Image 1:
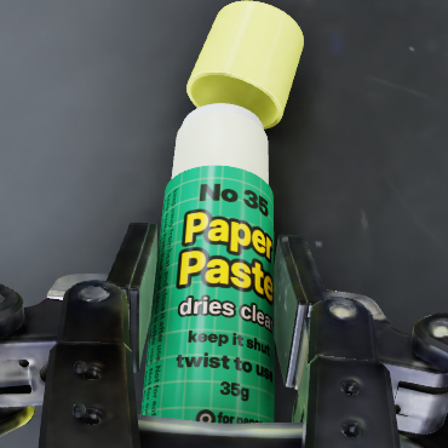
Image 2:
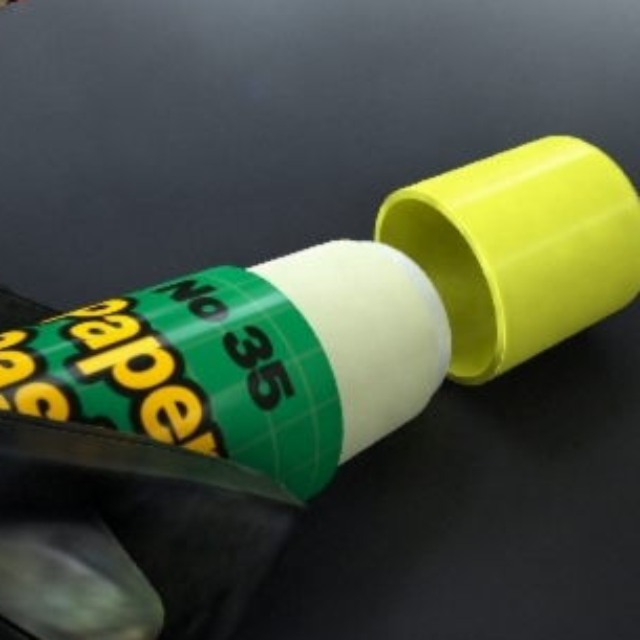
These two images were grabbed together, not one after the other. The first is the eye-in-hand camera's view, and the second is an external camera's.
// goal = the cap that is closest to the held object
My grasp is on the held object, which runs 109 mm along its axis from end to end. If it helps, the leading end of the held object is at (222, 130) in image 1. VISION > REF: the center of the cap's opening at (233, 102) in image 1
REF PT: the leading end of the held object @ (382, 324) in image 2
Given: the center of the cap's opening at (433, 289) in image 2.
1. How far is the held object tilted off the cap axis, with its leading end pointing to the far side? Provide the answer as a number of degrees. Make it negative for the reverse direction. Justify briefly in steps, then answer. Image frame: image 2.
If it were straight, the held object would be seen about 65° from end-on
It's seen about 45° from end-on
Its tail end leans 65 - 45 = 20° to the near side, so its leading end points to the far side
=> 20

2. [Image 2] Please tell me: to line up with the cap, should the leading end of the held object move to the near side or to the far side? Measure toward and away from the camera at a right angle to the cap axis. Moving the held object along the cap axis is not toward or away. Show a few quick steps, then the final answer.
Image 2: leading end at (382, 324), cap at (433, 289)
Image 1: leading end at (222, 130), cap at (233, 102)
Let g be the gap along the axis, d the offset away from image 2's camera, and s the offset downward in image 2
s ≈ 1.5 mm
In image 2 it looks 8.6 mm out along the axis: 0.87 g + 0.5 d = 8.6
In image 1 it looks -0.2 mm across the axis (right is positive): -0.62 d + 0.78 s = -0.2
Solving: g = 8.6 mm, d = 2.2 mm
=> Near side
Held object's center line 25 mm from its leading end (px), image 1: (218, 199)
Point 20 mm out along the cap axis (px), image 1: (212, 159)
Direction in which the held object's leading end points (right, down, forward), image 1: [0.03, -0.79, 0.62]
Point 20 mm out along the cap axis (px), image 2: (314, 342)
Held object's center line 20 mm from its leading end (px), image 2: (279, 372)
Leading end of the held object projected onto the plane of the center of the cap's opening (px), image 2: (430, 302)
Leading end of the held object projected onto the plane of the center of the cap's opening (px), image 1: (231, 106)

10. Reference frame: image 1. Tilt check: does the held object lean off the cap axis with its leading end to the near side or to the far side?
Far side

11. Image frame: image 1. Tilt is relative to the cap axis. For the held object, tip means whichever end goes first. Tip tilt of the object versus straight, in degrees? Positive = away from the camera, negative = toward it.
+16°
